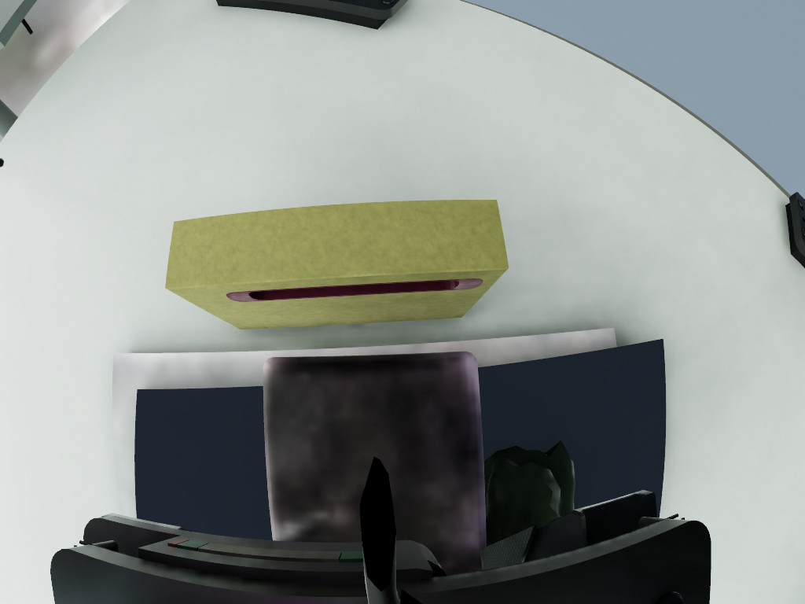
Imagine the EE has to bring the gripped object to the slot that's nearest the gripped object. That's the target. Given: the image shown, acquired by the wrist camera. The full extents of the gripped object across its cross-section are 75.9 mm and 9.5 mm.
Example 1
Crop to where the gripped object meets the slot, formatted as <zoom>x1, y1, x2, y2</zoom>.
<zoom>150, 190, 540, 580</zoom>
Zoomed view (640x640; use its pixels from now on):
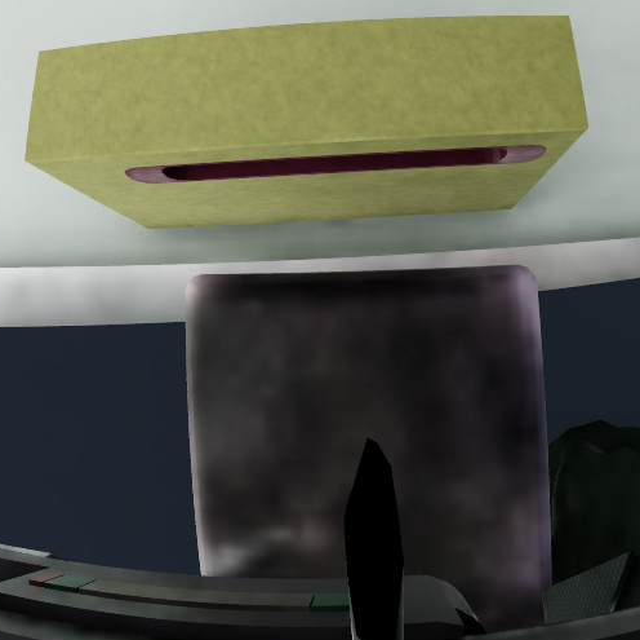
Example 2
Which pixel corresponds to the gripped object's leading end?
(359, 270)
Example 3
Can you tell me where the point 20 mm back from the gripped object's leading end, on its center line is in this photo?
(363, 365)
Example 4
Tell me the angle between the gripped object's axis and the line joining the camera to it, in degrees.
83
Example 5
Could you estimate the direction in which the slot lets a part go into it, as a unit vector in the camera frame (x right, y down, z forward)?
[-0.07, -0.97, 0.25]
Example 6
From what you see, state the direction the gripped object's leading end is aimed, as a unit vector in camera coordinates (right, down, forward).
[-0.05, -0.97, 0.25]
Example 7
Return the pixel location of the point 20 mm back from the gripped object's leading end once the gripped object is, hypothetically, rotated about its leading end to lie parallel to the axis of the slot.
(365, 365)
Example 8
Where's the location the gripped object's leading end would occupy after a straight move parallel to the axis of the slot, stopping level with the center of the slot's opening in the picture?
(354, 163)
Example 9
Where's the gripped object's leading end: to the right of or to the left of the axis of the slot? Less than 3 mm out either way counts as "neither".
right
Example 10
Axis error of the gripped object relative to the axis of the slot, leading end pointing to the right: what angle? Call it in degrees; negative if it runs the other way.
+1
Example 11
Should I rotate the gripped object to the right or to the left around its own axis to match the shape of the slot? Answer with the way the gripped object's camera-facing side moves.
left
